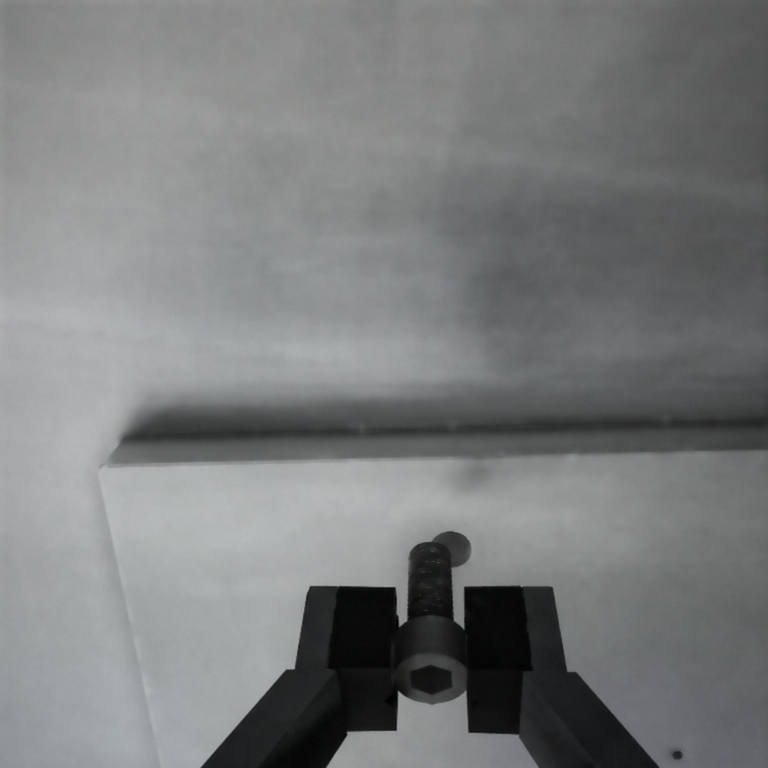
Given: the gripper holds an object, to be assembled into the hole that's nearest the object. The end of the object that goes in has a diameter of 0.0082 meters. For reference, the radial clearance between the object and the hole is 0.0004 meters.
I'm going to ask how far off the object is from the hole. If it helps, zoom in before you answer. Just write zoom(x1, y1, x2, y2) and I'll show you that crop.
zoom(290, 400, 590, 700)
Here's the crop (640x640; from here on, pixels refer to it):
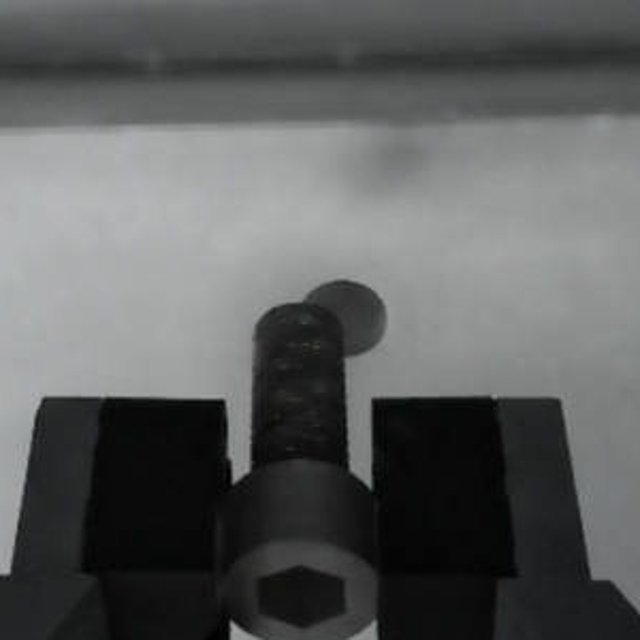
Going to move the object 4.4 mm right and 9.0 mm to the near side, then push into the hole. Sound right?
No. That move goes the wrong way. Swing the object's tail end 10 degrees to the near side, pivoting on its leading end. Shift the object 4.4 mm right and 9.0 mm to the far side. Then guide it straight in.
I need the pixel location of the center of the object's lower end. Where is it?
[297, 331]
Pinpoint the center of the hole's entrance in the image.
[343, 319]
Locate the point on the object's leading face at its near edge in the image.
[297, 297]
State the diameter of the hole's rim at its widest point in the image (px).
89 px
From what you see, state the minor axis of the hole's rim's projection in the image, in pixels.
75 px
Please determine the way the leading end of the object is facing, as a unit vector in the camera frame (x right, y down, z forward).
[0.04, -0.52, 0.85]
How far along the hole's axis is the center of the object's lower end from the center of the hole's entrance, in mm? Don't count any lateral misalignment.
15.5 mm
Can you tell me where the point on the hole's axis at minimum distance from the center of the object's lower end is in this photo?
[346, 414]
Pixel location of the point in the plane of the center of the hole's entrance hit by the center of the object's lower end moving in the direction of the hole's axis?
[298, 242]
